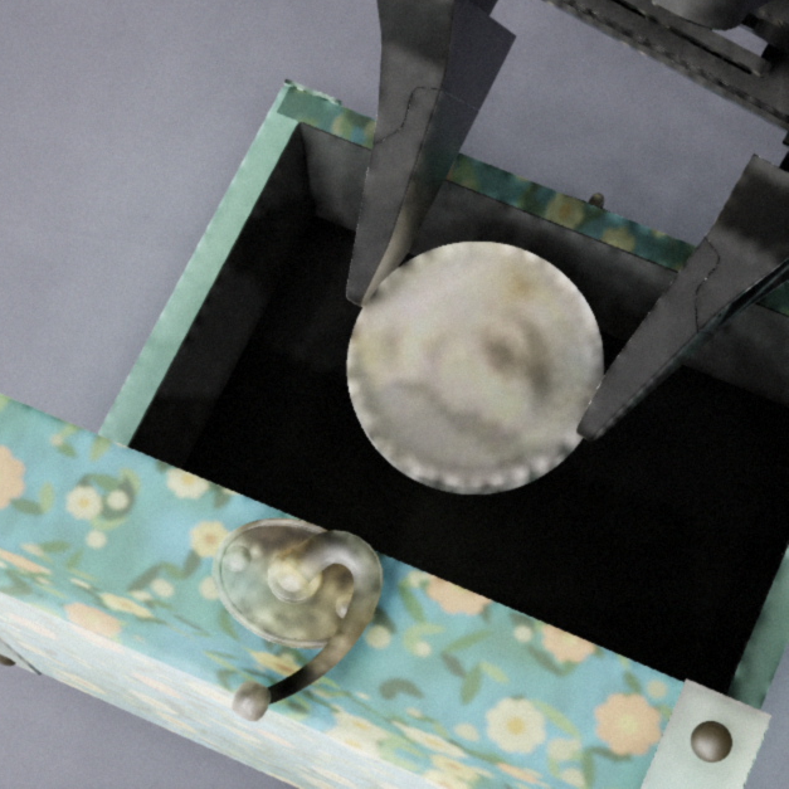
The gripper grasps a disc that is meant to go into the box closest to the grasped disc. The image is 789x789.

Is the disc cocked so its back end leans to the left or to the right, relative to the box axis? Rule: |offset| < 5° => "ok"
ok

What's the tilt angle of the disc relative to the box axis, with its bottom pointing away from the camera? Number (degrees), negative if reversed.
5

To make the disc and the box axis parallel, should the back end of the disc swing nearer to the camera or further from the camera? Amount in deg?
further, 5°

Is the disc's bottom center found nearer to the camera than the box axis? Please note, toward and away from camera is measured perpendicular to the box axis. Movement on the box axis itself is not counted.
no

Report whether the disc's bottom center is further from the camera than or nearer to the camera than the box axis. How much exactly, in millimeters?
further, 9 mm

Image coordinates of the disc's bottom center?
[476, 372]

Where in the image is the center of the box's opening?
[487, 423]

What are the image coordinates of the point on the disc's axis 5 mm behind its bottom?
[475, 366]

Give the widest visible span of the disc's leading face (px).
253 px

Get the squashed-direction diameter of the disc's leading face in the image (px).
241 px

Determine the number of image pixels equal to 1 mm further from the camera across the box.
4.2

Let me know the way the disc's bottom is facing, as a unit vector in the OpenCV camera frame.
[0.10, 0.28, 0.95]

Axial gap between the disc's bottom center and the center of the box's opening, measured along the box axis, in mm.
8 mm

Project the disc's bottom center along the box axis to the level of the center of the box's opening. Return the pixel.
[476, 386]

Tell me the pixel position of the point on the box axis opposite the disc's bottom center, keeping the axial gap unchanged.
[487, 410]
